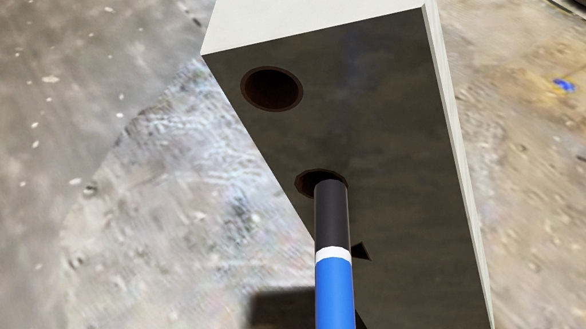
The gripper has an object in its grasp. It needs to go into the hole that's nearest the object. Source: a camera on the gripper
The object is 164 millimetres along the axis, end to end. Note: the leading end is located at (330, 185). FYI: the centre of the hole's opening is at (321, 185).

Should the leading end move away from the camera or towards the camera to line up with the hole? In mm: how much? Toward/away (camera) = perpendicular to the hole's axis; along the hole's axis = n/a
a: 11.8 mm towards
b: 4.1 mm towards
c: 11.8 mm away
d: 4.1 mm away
d
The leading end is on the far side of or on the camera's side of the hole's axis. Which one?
camera's side
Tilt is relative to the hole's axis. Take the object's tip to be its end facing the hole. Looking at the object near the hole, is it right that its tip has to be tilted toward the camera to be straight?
Yes
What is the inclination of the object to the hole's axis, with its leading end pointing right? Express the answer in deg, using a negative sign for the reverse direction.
-5
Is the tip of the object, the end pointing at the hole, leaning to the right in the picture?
No
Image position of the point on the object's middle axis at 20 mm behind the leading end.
(332, 257)
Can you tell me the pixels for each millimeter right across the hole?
4.2
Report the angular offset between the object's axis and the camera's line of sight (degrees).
48
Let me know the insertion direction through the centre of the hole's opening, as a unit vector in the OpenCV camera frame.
[0.11, -0.78, 0.61]
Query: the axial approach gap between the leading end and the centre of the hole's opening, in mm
2.8
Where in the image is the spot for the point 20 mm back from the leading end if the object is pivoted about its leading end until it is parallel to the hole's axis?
(323, 261)
